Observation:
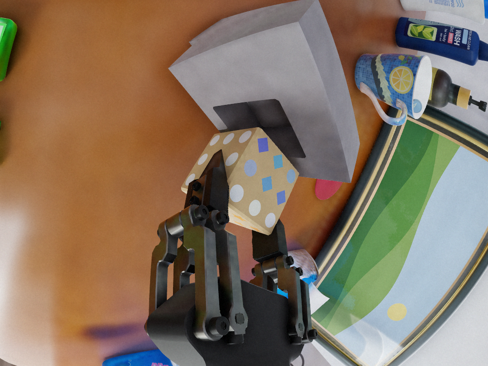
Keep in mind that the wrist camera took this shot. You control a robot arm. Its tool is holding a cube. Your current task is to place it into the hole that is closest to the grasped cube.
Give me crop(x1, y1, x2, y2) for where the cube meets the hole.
crop(150, 30, 330, 210)
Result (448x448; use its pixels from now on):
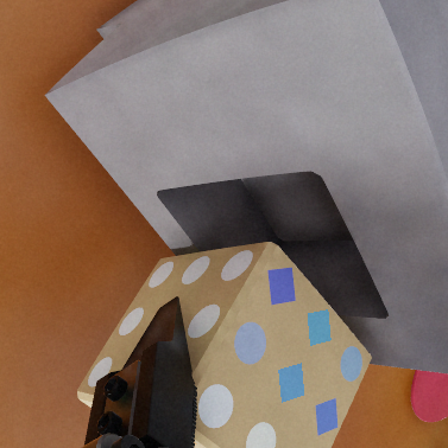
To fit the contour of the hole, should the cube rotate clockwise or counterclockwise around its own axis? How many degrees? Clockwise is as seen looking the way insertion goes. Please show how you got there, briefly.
Across its leading end, its midline runs from (211, 246) to (311, 351)
Matched to the hole, that would run from (222, 245) to (301, 350)
So it's rolled about 10° counterclockwise
Final answer: Clockwise, 10°
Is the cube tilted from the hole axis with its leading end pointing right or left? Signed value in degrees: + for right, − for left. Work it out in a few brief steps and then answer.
Leading end at (265, 302)
30 mm back along its center line: (220, 385)
If it were straight, that would be at (223, 384)
The difference has a component of 1.8 px left
At about 3.47 px/mm, that's 1.8 / 3.47 = 0.5 mm
Its back end leans asin(0.5 / 30) = 1° that way, so its leading end points right
Final answer: 1
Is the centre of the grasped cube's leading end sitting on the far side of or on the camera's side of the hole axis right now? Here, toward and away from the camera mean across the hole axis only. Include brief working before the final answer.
Leading end at (265, 302), hole at (273, 253)
Gap along the axis ≈ 3.2 mm
Pushed straight in, it lands at (269, 295)
Its miss has a component of 38.4 px away from the camera
Scale that way ≈ 1.8 px/mm
Offset = 38.4 / 1.8 = 21.3 mm
Final answer: Far side
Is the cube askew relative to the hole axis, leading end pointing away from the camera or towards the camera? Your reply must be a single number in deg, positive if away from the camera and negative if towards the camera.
-4
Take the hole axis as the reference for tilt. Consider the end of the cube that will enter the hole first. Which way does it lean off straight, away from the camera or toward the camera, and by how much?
Toward the camera, 4°
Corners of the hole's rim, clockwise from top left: (153, 191), (318, 170), (391, 319), (243, 309)
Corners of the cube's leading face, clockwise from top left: (160, 255), (276, 236), (376, 355), (258, 348)
